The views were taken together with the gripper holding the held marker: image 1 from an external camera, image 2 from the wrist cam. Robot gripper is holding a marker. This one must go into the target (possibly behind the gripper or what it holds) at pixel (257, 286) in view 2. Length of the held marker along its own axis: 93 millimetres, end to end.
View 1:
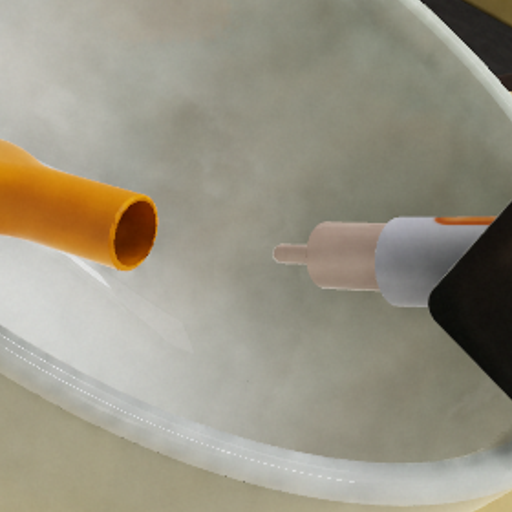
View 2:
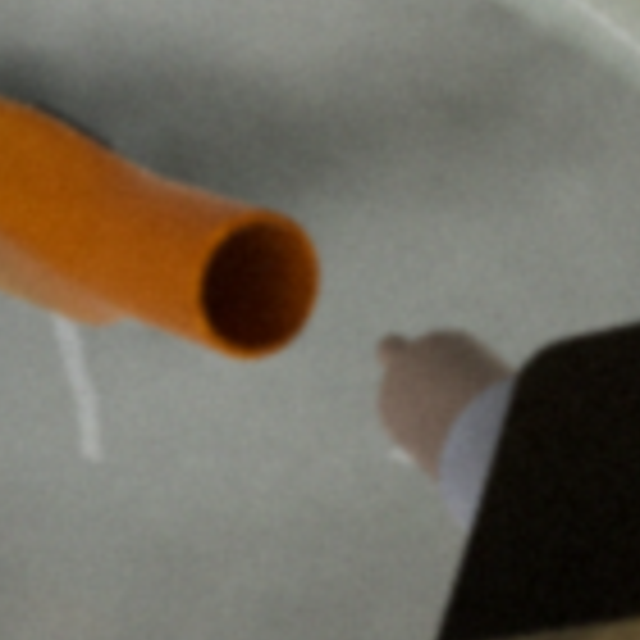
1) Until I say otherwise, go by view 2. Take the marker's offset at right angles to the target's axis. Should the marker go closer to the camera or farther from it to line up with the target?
Farther
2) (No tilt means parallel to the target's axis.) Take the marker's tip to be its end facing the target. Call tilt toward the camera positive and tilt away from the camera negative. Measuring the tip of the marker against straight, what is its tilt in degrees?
-5°
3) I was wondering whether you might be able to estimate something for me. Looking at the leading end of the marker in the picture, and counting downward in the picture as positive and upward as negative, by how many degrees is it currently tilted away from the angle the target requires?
-13°
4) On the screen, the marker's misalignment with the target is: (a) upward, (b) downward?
(b) downward
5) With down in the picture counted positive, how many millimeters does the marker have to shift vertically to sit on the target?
-1 mm
